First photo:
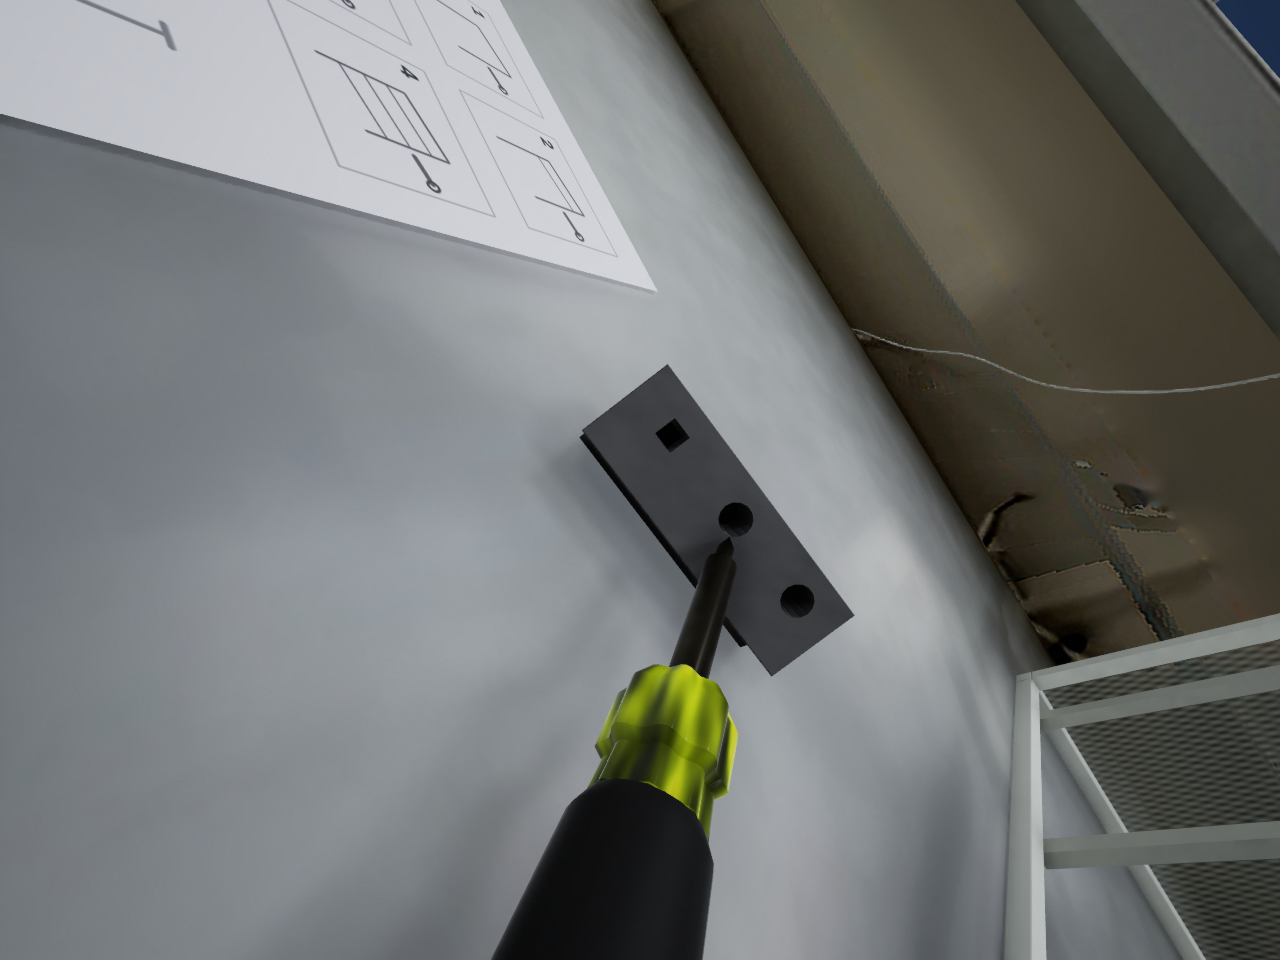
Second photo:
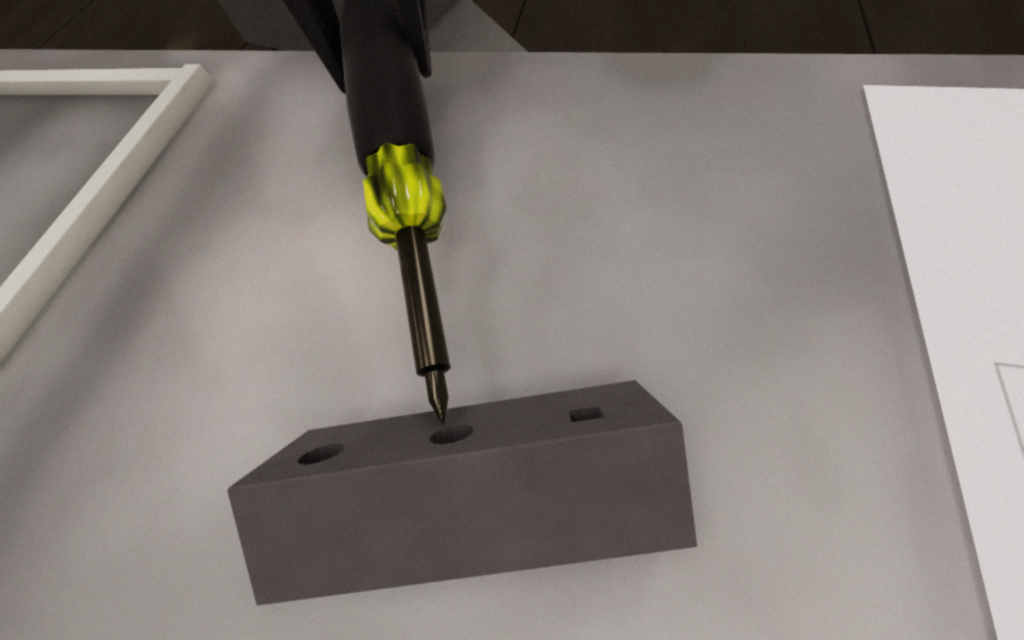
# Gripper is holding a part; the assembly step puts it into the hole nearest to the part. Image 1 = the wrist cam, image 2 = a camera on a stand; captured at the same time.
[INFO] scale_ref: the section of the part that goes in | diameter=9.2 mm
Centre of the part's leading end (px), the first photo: (729, 536)
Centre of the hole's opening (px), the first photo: (735, 519)
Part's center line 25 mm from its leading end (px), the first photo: (713, 588)
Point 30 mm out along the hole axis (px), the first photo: (759, 539)
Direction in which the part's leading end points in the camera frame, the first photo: [0.30, -0.47, 0.83]
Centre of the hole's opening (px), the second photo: (451, 434)
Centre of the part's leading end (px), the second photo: (443, 426)
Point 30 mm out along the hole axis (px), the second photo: (428, 310)
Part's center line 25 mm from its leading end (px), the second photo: (427, 336)
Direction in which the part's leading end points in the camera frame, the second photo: [0.24, 0.88, -0.40]
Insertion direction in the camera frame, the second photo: [0.16, 0.98, 0.11]
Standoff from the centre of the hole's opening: 0.5 mm
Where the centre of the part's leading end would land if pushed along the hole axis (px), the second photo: (443, 428)
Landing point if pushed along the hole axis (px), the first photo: (729, 536)
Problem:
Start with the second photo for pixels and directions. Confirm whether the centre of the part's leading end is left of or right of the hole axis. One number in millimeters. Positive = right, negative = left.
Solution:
-1.6
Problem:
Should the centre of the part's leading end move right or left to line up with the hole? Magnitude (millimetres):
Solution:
1.6 mm right
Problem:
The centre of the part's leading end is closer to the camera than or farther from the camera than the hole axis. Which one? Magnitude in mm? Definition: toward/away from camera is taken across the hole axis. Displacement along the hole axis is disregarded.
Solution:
5.2 mm farther
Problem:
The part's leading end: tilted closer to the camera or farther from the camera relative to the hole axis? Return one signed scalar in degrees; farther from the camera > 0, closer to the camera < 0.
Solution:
-30
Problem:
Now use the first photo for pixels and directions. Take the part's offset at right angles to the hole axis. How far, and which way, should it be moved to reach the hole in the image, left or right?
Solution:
1.9 mm right
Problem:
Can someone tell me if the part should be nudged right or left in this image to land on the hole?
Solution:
It should be nudged right.
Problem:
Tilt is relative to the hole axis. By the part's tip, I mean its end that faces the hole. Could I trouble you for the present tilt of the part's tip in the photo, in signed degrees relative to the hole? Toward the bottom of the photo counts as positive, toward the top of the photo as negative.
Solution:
-23°
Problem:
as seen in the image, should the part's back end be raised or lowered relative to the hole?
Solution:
it should be raised.
